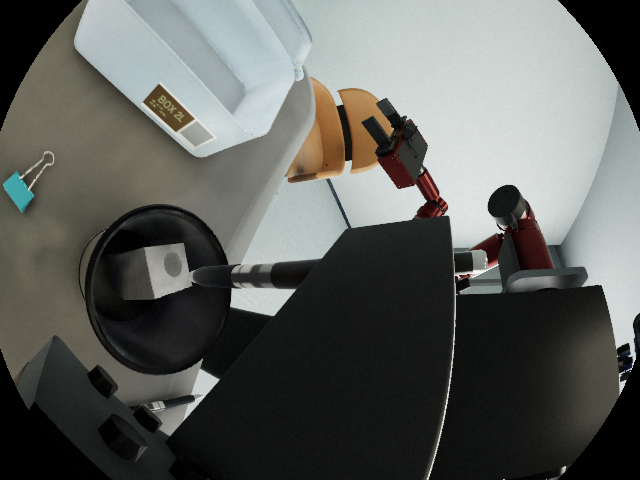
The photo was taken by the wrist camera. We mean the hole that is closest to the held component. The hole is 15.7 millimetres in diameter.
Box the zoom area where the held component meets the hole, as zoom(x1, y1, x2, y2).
zoom(130, 210, 260, 340)
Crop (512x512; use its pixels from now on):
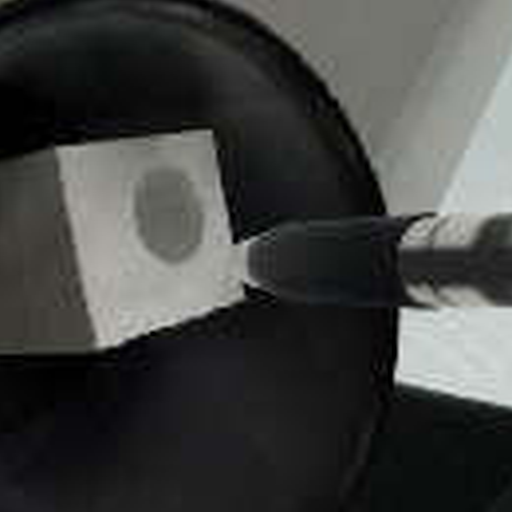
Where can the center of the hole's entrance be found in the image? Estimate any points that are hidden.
(170, 215)
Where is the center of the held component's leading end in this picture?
(230, 261)
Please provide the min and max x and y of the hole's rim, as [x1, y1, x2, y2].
[134, 165, 204, 264]
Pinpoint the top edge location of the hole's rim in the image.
(163, 164)
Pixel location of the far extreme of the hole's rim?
(204, 211)
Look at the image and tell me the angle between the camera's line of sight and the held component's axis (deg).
26 deg
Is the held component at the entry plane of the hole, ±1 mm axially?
No
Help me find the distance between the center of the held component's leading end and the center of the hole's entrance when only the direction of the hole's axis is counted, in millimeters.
10.3 mm
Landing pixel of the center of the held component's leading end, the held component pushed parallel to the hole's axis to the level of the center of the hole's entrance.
(187, 266)
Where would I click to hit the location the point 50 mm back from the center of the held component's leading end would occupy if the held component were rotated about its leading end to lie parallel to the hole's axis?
(506, 224)
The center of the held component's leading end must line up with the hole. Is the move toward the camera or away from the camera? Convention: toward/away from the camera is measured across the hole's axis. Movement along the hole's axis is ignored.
Toward
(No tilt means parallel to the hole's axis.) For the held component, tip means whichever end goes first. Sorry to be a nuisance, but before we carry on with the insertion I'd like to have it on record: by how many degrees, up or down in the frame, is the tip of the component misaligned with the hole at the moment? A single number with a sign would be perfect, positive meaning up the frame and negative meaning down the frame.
+2°
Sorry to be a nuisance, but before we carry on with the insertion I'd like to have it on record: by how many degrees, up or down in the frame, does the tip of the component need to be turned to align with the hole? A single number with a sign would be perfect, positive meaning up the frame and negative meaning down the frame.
-2°
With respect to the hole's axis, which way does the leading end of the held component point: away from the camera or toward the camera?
Away
